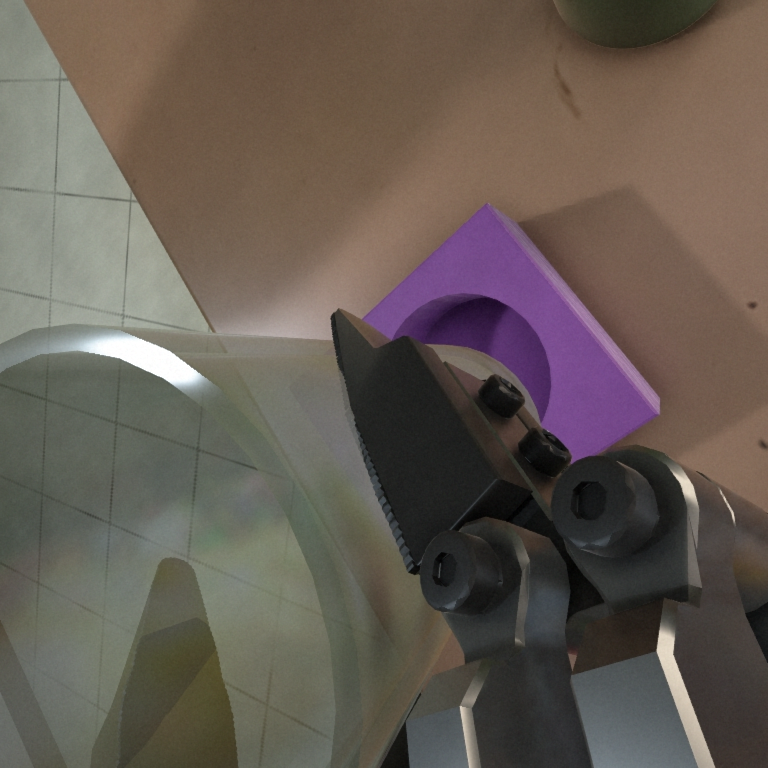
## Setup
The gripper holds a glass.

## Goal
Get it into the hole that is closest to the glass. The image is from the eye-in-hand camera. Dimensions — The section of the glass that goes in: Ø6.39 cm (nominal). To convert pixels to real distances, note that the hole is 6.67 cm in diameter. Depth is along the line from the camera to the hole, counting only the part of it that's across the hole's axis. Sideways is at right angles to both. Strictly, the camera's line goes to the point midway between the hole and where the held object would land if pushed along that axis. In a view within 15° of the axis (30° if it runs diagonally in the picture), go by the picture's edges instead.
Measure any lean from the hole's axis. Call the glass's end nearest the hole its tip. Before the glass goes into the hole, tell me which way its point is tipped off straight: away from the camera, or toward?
Away

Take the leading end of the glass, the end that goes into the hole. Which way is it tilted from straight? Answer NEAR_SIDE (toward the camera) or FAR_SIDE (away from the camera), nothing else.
FAR_SIDE

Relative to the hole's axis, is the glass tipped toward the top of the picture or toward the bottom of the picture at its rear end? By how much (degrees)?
0°

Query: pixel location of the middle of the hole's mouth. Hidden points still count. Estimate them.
[461, 381]

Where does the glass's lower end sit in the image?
[446, 439]

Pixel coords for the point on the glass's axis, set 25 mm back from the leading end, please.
[420, 453]

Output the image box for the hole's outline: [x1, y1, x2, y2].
[382, 293, 551, 466]

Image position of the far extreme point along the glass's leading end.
[369, 469]

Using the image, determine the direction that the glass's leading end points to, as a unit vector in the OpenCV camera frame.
[0.41, -0.08, 0.91]

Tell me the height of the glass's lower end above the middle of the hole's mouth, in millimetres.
34

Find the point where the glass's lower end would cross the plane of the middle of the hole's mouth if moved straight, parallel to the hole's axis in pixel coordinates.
[476, 423]

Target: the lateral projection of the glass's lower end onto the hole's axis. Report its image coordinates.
[429, 390]

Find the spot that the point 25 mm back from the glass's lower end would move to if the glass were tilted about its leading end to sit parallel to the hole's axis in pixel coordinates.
[418, 454]

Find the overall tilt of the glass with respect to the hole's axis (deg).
2
